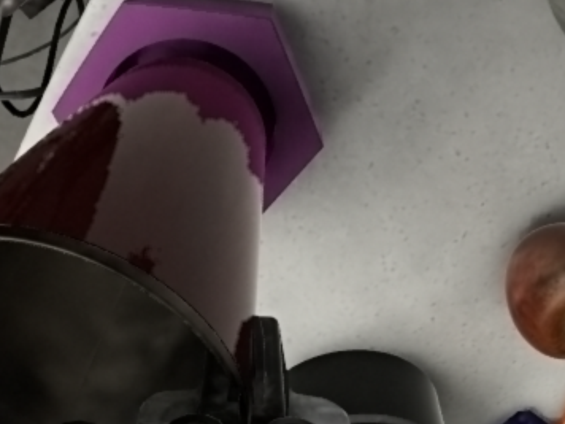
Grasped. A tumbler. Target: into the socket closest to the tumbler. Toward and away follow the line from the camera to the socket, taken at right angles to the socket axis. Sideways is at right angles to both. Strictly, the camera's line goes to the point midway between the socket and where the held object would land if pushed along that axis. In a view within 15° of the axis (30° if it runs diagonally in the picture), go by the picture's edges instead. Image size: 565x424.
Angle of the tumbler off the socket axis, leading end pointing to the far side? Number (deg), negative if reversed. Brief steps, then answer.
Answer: Leading end at (179, 138)
50 mm back along its center line: (148, 198)
If it were straight, that would be at (158, 194)
The difference has a component of 7.3 px to the far side
At about 2.64 px/mm, that's 7.3 / 2.64 = 2.8 mm
Its tail end leans asin(2.8 / 50) = 3° that way, so its leading end points to the near side
So: -3
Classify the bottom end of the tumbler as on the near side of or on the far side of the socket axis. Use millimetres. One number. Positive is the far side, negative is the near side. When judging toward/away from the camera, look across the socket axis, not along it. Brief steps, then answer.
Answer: Leading end at (179, 138), socket at (184, 127)
Gap along the axis ≈ 4.1 mm
Pushed straight in, it lands at (181, 134)
Its miss has a component of 7.7 px to the far side
Scale that way ≈ 2.27 px/mm
Offset = 7.7 / 2.27 = 3.4 mm
So: 3.4
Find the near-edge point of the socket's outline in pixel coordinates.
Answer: (217, 45)
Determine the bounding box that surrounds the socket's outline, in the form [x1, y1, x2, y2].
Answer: [96, 39, 275, 207]
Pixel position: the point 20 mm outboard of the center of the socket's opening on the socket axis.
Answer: (177, 146)
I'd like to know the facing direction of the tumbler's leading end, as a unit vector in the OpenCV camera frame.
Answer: [0.15, -0.54, 0.83]
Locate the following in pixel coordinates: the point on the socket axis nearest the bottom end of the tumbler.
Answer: (183, 131)
